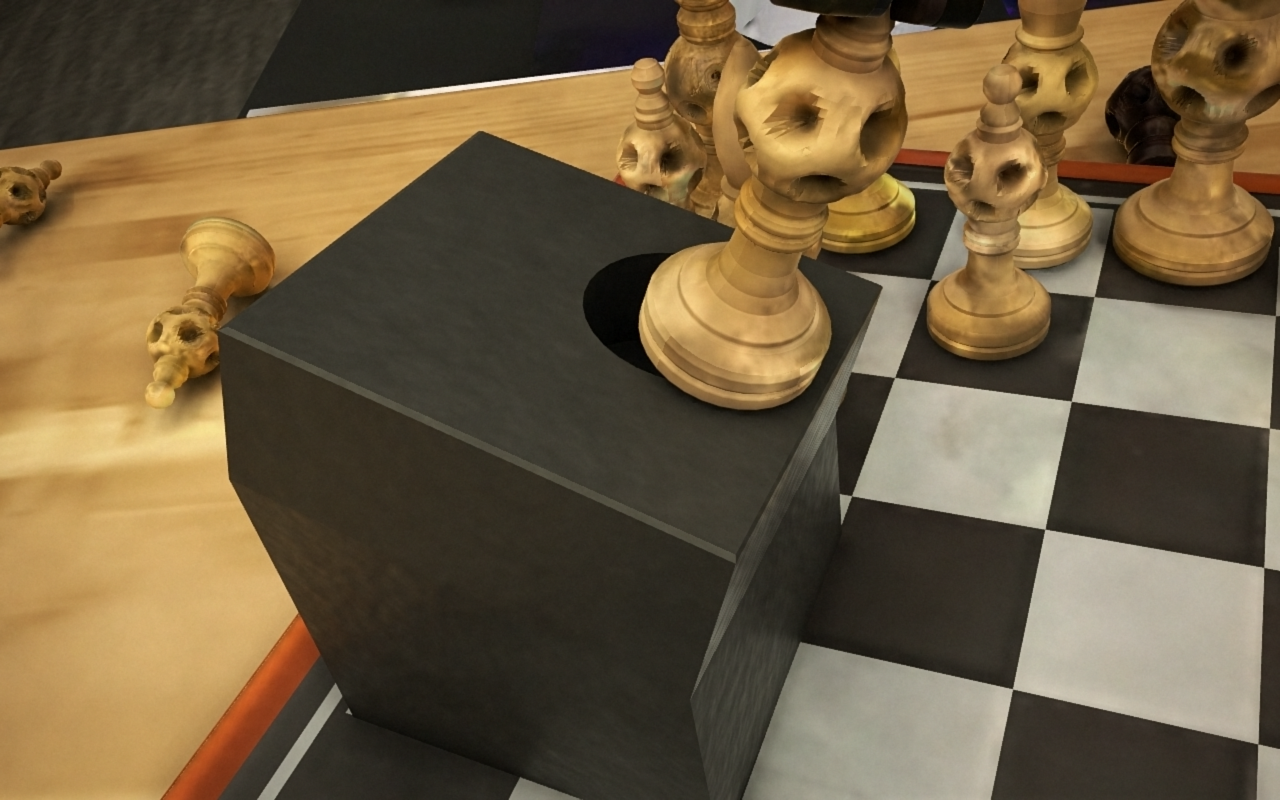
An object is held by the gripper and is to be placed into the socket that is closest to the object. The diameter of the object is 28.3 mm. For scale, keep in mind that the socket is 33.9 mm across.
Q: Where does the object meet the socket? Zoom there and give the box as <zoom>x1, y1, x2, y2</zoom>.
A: <zoom>330, 0, 1090, 760</zoom>
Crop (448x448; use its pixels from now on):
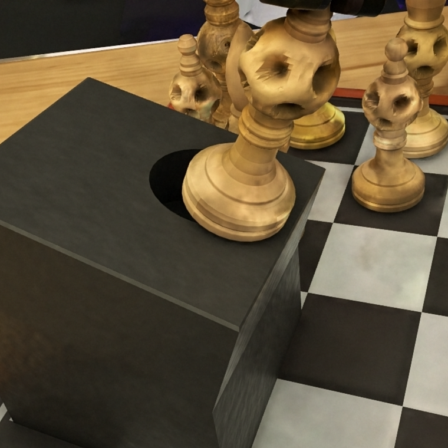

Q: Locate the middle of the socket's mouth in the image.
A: [211, 185]

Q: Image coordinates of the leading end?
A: [234, 200]

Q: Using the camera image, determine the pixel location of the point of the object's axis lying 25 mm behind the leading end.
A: [262, 128]

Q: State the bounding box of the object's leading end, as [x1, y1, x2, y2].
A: [181, 162, 287, 243]

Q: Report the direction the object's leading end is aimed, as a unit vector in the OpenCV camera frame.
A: [-0.20, 0.63, 0.75]

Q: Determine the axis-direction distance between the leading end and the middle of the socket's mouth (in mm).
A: 2.6

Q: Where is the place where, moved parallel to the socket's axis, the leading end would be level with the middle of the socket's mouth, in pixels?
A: [232, 208]

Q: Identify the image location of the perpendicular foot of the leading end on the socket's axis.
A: [213, 177]

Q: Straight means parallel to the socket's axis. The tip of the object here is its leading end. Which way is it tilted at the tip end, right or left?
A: left

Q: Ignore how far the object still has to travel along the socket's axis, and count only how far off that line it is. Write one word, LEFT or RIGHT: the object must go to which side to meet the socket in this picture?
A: LEFT

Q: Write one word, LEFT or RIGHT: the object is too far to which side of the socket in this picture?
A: RIGHT

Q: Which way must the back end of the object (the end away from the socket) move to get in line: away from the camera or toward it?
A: Away from the camera

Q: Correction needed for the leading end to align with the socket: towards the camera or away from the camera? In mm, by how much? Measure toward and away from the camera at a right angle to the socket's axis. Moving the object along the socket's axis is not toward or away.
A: 7.5 mm away

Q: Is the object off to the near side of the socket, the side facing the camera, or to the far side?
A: near
